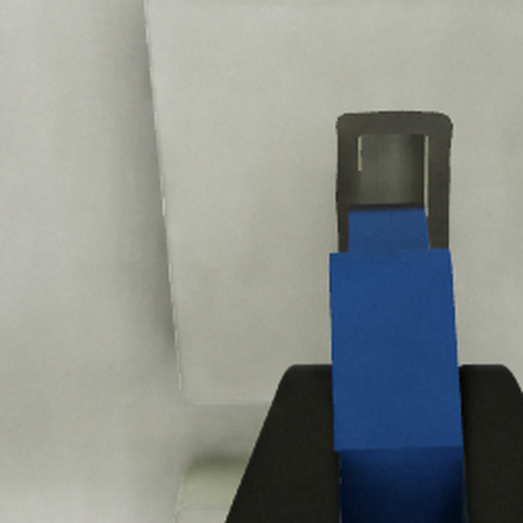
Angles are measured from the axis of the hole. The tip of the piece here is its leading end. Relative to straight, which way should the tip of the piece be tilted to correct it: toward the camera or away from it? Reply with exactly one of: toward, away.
away
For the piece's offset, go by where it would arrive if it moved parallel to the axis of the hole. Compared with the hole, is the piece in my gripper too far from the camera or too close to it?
It's too close to the camera.
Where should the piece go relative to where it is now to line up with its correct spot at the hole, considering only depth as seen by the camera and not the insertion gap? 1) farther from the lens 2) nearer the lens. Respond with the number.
1
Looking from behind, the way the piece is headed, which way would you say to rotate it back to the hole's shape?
Clockwise.
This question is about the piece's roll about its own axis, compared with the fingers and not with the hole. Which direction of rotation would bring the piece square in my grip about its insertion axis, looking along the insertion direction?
Clockwise
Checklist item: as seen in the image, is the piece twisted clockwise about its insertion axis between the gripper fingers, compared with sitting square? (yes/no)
No
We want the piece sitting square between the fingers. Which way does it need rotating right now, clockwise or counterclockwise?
It needs rotating clockwise, by 2°.
